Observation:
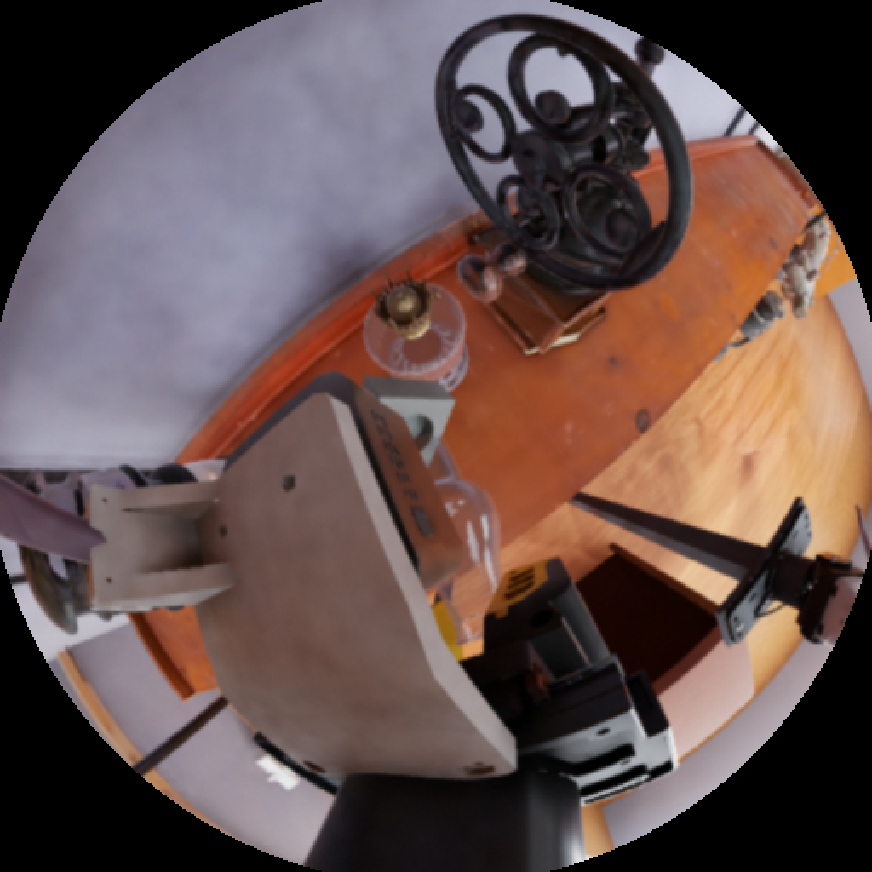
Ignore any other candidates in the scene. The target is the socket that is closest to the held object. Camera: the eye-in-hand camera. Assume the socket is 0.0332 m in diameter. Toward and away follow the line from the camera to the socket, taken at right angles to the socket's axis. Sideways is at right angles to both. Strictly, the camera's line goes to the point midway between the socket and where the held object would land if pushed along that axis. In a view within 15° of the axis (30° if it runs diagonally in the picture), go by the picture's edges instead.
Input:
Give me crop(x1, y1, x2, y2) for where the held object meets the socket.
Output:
crop(290, 330, 620, 660)
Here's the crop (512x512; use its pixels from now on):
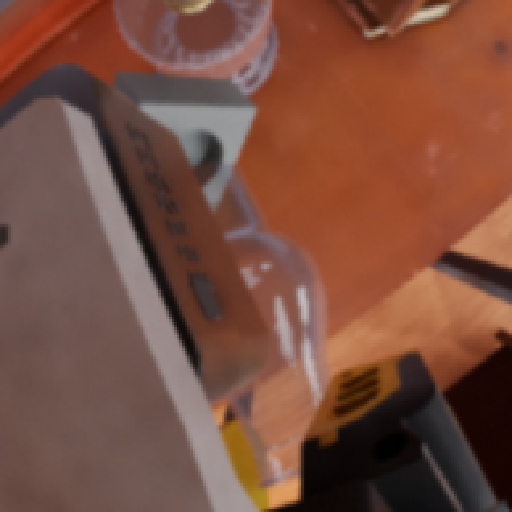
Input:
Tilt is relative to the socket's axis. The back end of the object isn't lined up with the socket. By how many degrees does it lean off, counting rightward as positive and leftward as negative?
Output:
-14.7°
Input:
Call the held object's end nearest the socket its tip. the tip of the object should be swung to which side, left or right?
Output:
left
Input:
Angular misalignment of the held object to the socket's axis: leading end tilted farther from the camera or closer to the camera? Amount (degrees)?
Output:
closer, 4.5°
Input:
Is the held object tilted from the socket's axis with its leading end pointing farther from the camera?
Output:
no
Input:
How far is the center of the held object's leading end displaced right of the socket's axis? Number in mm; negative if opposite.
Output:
+2.1
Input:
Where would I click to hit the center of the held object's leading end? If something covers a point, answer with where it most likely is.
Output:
(205, 184)
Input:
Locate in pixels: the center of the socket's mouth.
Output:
(185, 166)
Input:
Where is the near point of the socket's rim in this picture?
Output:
(166, 141)
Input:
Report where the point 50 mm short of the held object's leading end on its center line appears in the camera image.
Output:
(249, 305)
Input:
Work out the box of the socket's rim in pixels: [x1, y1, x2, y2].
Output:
[146, 130, 222, 199]
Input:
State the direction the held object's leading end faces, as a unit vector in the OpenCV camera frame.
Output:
[-0.30, -0.76, 0.58]
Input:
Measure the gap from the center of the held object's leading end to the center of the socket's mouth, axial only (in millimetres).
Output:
12.8 mm
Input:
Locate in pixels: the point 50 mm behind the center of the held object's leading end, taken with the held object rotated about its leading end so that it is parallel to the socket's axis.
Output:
(281, 282)
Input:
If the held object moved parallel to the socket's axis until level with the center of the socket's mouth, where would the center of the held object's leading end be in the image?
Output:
(190, 163)
